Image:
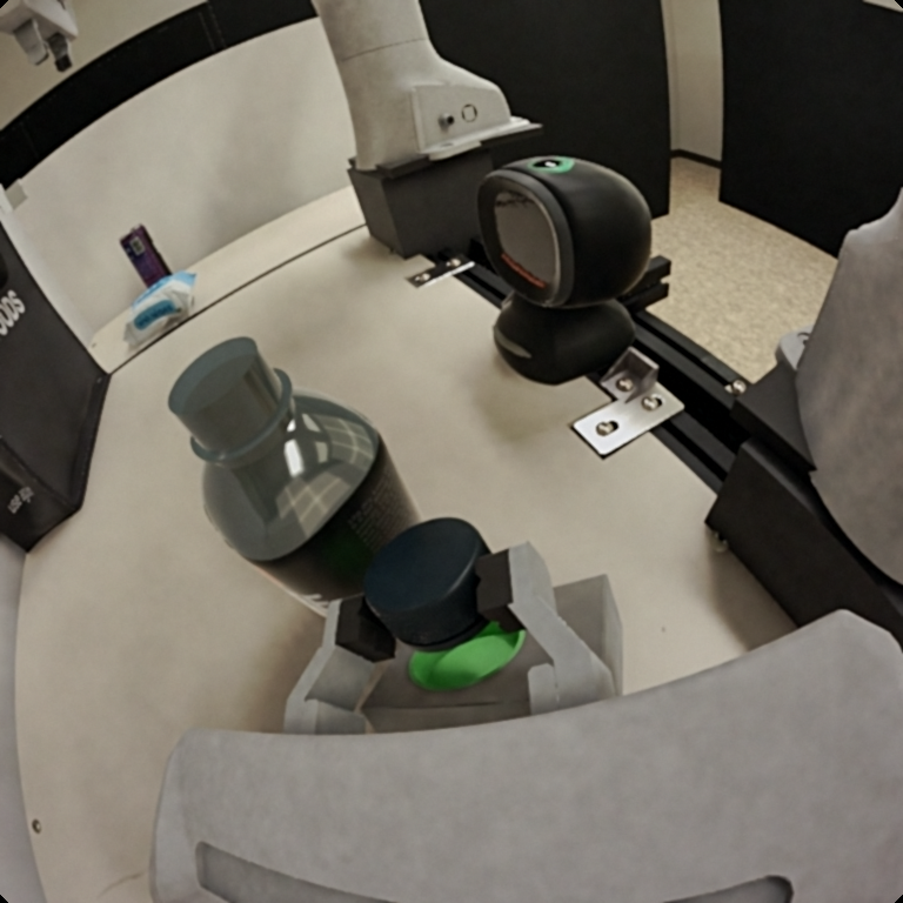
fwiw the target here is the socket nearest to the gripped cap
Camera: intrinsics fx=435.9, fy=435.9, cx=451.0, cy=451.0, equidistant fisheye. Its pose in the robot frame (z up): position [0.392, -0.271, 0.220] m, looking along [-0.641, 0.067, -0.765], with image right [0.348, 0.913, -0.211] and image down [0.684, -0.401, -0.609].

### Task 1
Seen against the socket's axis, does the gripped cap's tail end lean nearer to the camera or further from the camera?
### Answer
nearer
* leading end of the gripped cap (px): (447, 600)
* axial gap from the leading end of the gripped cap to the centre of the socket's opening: 30.0 mm

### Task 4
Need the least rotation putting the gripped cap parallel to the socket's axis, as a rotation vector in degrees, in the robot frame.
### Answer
[-4, -16, -4]
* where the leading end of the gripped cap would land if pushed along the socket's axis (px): (482, 670)

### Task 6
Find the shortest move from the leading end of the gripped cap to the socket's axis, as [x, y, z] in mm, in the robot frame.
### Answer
[-13.6, -3.5, -12.3]
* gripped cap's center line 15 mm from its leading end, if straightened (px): (427, 560)

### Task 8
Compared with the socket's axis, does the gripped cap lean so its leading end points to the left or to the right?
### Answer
right
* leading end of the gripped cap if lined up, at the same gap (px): (432, 582)

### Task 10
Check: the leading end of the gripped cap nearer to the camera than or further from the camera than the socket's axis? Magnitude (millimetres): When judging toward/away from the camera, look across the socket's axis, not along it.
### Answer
nearer, 18.6 mm

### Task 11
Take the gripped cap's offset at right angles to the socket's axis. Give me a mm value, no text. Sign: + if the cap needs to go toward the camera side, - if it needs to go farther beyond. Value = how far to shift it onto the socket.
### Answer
-18.6
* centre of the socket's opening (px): (465, 647)
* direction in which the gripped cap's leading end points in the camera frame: [0.43, 0.80, 0.41]
